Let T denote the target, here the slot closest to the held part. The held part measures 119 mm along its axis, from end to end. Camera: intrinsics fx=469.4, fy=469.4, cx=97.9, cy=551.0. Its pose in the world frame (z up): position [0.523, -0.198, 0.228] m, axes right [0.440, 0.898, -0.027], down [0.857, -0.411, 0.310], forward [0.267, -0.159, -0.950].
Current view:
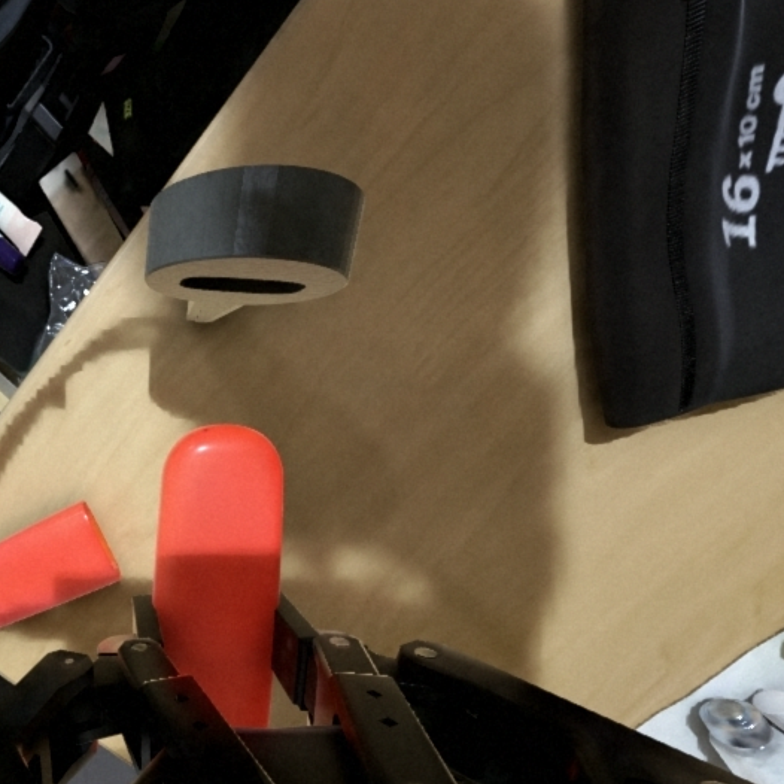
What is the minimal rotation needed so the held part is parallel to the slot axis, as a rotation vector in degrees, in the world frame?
[1, 1, -4]
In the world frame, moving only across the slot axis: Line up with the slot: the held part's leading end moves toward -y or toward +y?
+y
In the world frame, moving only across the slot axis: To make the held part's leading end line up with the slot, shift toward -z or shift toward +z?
-z
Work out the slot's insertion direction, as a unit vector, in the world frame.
[-0.87, 0.50, 0.00]
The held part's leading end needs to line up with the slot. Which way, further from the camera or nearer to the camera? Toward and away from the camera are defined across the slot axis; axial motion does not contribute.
Further
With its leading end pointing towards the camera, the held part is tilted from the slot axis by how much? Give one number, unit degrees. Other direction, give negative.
0
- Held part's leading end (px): (223, 424)
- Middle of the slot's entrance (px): (241, 285)
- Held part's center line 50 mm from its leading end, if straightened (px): (201, 580)
